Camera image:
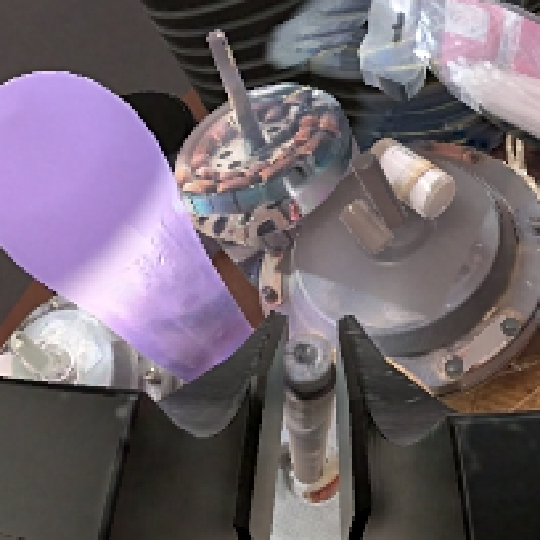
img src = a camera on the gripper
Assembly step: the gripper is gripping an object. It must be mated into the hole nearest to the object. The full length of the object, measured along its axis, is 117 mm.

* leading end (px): (308, 469)
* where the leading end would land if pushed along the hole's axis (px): (316, 473)
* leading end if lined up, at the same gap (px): (308, 468)

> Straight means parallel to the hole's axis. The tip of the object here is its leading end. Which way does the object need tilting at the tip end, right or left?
Right

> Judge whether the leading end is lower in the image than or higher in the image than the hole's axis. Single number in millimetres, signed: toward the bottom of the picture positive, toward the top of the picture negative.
0.1
